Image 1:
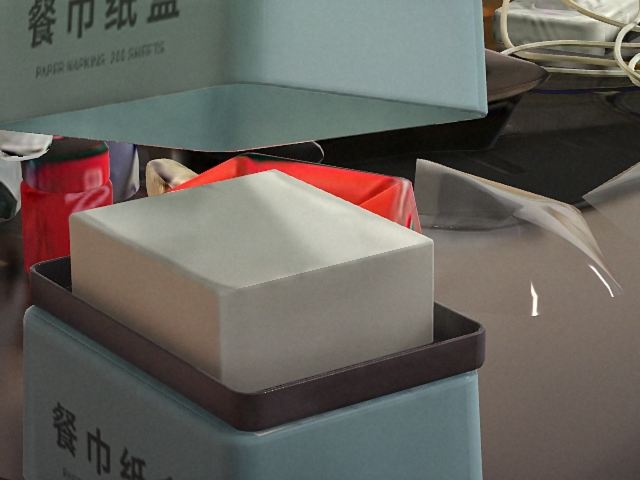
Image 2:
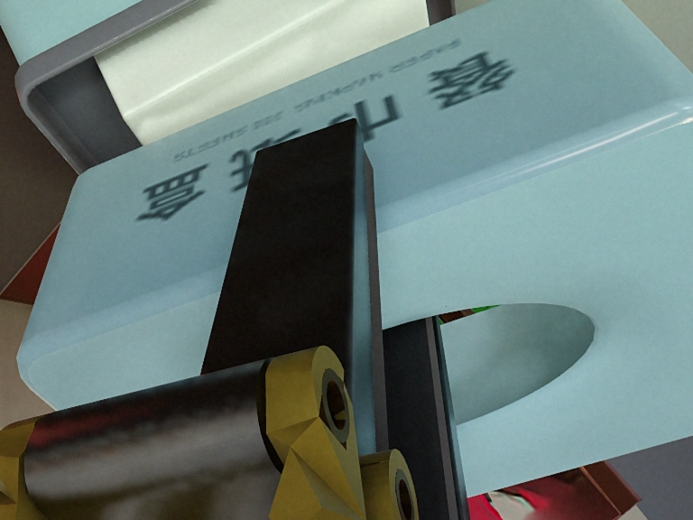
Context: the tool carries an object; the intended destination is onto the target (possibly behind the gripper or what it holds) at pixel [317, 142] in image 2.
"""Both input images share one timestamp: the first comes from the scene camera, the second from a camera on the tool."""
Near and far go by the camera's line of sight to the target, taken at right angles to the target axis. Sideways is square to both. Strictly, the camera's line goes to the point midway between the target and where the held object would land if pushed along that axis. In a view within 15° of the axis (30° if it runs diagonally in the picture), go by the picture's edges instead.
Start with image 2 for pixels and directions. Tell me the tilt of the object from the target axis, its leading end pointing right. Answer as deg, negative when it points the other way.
+15.4
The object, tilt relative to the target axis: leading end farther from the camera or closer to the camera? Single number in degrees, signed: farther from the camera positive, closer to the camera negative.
+19.0
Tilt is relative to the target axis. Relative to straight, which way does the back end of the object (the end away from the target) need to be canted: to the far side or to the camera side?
Far side
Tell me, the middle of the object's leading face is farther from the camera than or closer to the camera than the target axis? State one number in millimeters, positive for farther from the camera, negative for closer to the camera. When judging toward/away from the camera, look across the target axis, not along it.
+7
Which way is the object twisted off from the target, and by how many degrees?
Counterclockwise, 3.9°
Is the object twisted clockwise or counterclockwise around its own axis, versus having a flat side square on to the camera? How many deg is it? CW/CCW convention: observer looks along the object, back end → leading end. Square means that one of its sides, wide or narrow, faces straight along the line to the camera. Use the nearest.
Counterclockwise, 10.7°
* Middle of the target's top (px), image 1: (248, 225)
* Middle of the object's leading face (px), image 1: (229, 121)
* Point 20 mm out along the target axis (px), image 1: (247, 172)
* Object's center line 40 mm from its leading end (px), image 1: (231, 9)
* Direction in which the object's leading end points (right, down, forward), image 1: [-0.02, 1.00, -0.08]
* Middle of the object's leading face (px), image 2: (376, 226)
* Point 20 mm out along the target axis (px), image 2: (343, 175)
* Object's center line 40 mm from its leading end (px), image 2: (393, 313)
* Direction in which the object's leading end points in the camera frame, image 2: [-0.08, -0.64, 0.76]
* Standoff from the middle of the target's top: 40 mm
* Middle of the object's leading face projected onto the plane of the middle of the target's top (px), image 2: (322, 156)
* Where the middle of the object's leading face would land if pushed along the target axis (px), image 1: (231, 229)
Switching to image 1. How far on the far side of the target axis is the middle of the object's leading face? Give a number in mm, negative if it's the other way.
-4
